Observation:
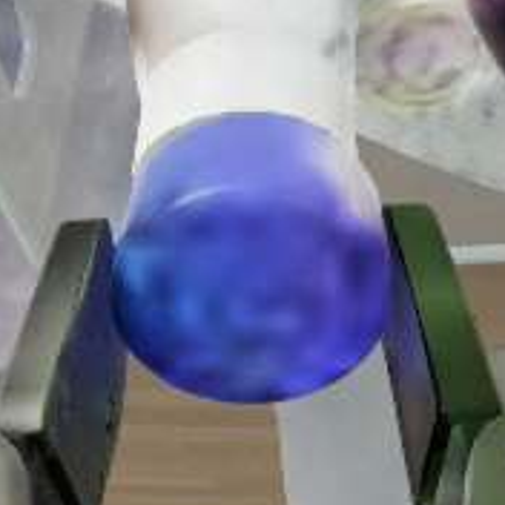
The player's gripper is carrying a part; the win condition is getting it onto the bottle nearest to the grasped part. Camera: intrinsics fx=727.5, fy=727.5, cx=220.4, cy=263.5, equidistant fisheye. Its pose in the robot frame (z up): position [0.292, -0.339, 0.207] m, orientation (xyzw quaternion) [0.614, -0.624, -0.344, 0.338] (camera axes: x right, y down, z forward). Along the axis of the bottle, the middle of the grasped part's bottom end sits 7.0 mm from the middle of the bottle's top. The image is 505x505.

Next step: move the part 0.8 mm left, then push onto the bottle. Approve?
Not yet. Tilt the part's tail end 18° to the far side, pivoting on its leading end. Then make that move, and push it straight on.
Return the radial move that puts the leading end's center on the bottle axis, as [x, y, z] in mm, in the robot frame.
[0.4, 0.8, 0.0]
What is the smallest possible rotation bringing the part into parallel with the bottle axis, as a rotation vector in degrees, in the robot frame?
[2, -18, 0]
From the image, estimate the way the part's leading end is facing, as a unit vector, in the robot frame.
[-0.31, -0.04, -0.95]
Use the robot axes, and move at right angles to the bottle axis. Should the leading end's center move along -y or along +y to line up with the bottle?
+y
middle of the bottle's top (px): (247, 194)
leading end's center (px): (253, 233)
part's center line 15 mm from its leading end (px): (252, 302)
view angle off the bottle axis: 52°
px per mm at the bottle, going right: 6.5
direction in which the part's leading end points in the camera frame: [0.05, -0.64, 0.77]
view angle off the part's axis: 37°
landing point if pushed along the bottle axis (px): (252, 195)
